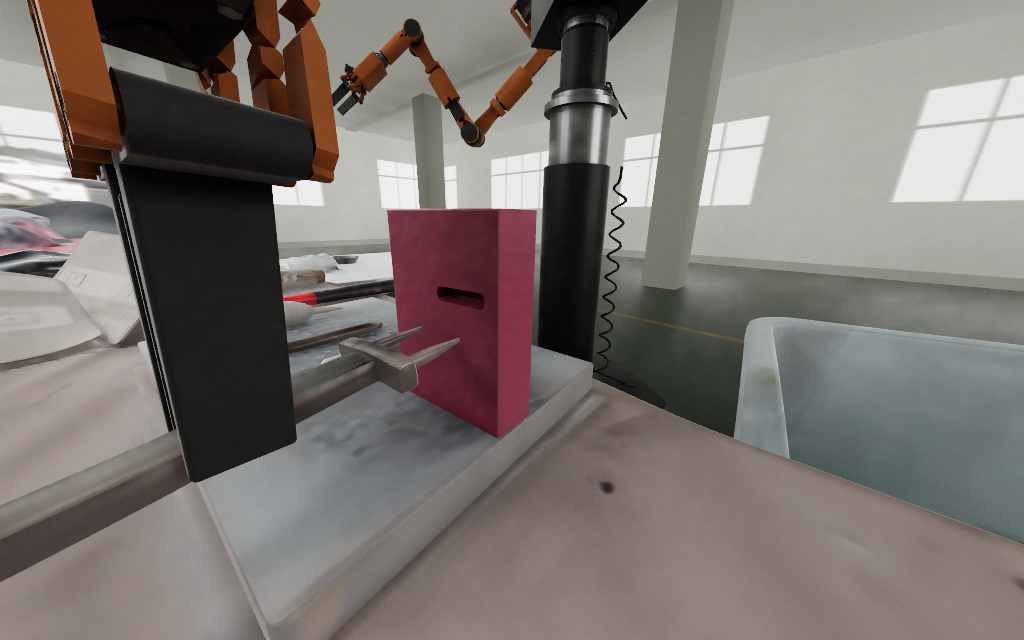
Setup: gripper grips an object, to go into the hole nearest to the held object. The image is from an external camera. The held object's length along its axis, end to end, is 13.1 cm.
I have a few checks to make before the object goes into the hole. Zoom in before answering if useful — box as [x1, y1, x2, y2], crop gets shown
[240, 220, 510, 490]
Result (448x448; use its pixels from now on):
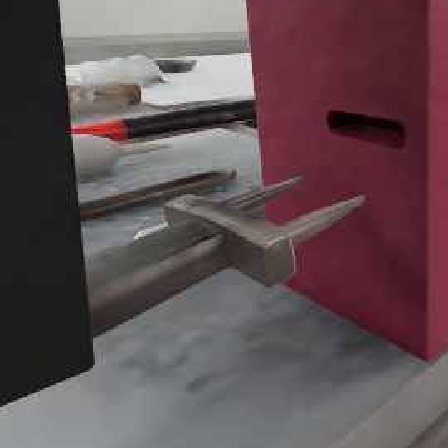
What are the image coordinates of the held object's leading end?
(331, 188)
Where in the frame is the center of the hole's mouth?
(363, 127)
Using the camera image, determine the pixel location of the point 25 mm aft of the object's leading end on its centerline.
(250, 227)
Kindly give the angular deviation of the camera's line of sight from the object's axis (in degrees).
56
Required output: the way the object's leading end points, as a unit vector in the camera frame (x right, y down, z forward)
[0.60, -0.34, 0.72]
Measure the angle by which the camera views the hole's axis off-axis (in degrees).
49
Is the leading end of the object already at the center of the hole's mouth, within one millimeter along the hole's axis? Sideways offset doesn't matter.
no
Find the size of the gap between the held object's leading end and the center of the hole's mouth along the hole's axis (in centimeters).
0.96
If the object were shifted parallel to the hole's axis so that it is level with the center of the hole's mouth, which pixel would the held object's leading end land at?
(357, 179)
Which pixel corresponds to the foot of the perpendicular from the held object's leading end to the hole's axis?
(336, 134)
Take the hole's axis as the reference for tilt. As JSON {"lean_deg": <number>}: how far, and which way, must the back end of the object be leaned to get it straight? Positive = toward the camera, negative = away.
{"lean_deg": 2}
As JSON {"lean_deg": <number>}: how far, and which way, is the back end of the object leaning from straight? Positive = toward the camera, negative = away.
{"lean_deg": -2}
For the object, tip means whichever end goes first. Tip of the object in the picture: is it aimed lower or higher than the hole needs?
higher
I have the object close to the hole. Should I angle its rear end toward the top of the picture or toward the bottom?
Top
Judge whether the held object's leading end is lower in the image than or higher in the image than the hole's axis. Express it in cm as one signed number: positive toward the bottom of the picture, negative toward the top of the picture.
1.32
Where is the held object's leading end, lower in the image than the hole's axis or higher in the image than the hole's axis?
lower
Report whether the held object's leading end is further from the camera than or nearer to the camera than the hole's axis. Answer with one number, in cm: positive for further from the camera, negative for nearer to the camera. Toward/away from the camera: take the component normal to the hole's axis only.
0.86
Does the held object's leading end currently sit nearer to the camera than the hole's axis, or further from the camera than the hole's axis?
further
